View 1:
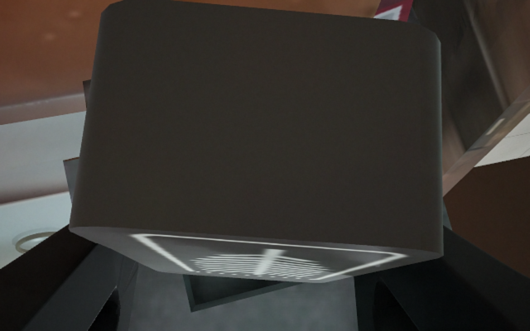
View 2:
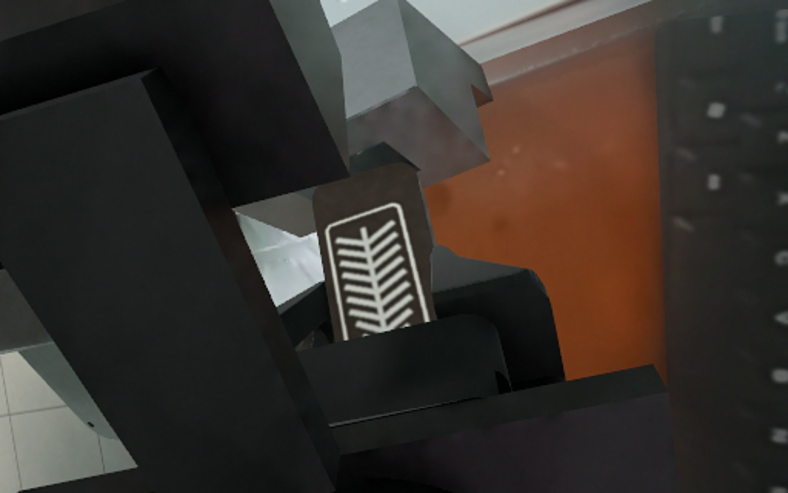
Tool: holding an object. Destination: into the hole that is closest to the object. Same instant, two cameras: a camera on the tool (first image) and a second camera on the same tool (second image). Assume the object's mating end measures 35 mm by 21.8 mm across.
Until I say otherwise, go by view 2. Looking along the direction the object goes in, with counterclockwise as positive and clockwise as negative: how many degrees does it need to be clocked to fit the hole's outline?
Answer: 18.1°
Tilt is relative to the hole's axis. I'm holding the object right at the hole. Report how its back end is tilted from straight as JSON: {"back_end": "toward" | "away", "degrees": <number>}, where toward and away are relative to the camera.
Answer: {"back_end": "away", "degrees": 5.2}
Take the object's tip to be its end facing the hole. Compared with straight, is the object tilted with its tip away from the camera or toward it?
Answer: It's tilted with its tip toward the camera.
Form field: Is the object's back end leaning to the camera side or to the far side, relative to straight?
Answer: The back end leans 5.2° to the far side.
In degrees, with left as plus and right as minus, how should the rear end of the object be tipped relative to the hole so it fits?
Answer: +2.2°
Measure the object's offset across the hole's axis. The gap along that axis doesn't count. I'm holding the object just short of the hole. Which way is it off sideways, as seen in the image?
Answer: Right.
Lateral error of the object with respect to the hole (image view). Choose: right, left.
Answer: Right
